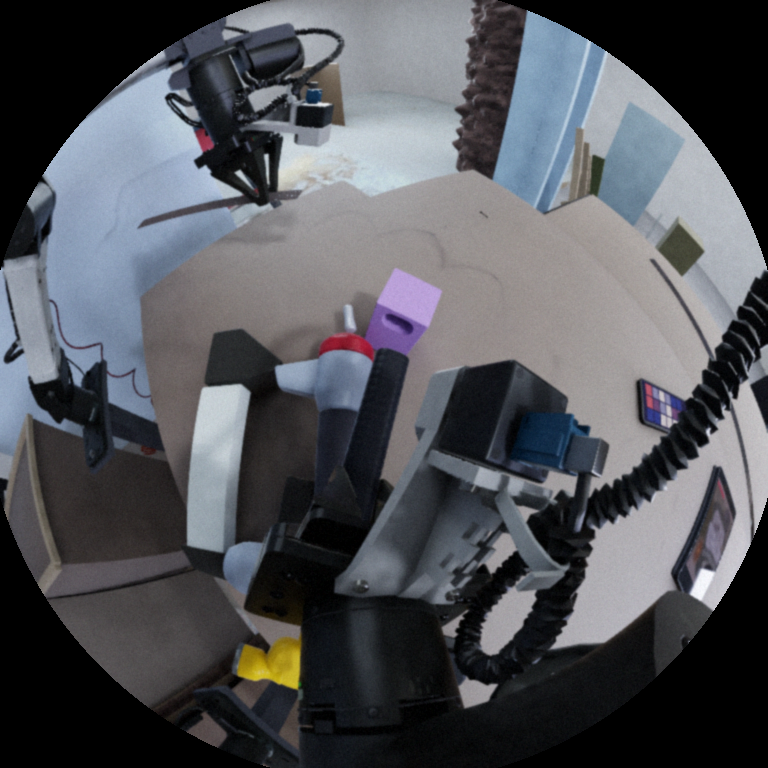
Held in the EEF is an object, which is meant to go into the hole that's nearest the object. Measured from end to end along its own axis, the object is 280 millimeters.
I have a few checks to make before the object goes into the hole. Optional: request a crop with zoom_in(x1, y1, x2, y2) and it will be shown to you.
zoom_in(280, 290, 470, 480)
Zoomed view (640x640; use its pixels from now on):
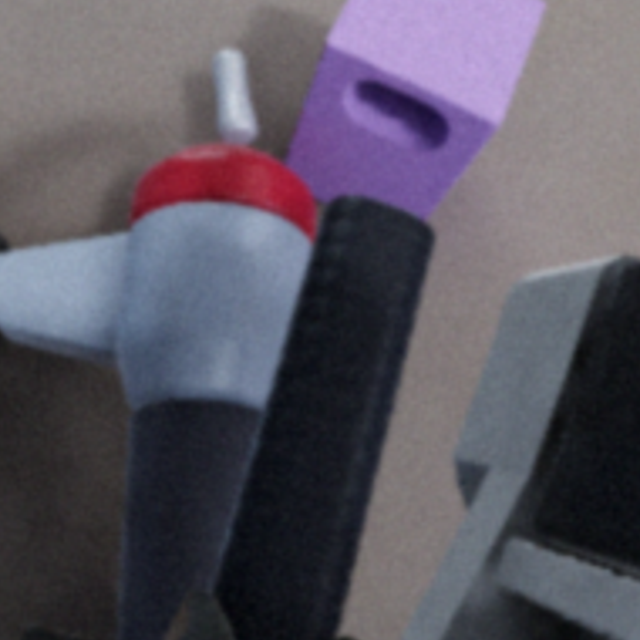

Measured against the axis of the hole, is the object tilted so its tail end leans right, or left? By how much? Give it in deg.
right, 6°

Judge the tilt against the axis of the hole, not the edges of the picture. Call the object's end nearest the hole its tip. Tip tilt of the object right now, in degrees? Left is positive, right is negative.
+6°

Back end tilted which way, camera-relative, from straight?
Toward the camera.

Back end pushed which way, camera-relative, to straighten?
Away from the camera.

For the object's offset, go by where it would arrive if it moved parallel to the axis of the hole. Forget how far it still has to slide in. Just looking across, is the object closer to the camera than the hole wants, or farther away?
closer

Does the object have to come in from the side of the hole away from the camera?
No
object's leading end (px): (378, 224)
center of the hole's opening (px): (395, 116)
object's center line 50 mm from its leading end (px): (331, 399)
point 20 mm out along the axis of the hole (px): (369, 174)
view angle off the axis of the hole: 58°
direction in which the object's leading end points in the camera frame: [0.23, -0.84, 0.49]
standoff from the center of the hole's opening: 36.8 mm
